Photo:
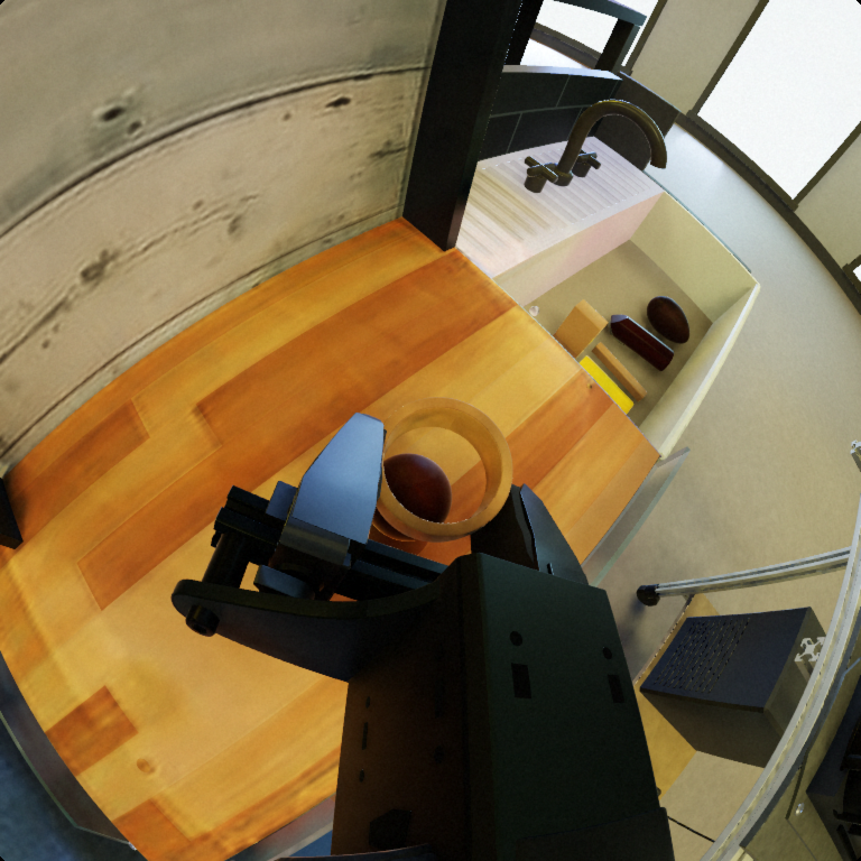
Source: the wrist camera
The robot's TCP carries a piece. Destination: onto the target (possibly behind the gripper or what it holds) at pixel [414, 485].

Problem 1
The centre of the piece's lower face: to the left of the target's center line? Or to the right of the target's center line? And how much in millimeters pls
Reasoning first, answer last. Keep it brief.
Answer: Bottom at (434, 477), target at (414, 485)
Gap along the axis ≈ 3.0 mm
Pushed straight on, it lands at (432, 479)
Its miss has a component of 17.4 px right
Scale that way ≈ 3.13 px/mm
Offset = 17.4 / 3.13 = 5.6 mm
Answer: 5.6 mm right
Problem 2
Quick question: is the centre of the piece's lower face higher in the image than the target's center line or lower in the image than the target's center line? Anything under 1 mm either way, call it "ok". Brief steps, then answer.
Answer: Bottom at (434, 477), target at (414, 485)
Gap along the axis ≈ 3.0 mm
Pushed straight on, it lands at (432, 479)
Its miss has a component of 6.8 px toward the top of the picture
Scale that way ≈ 3.05 px/mm
Offset = 6.8 / 3.05 = 2.2 mm
Answer: higher
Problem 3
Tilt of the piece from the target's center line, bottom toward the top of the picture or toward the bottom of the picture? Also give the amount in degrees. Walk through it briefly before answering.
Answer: Bottom at (434, 477)
10 mm back along its center line: (440, 468)
If it were straight, that would be at (440, 467)
The difference has a component of 0.5 px toward the bottom of the picture
At about 3.31 px/mm, that's 0.5 / 3.31 = 0.2 mm
Its top leans asin(0.2 / 10) = 1° that way, so its bottom points toward the top of the picture
Answer: 1° up
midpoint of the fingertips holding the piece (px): (434, 472)
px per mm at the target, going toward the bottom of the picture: 3.1
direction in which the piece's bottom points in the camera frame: [-0.17, 0.36, 0.92]
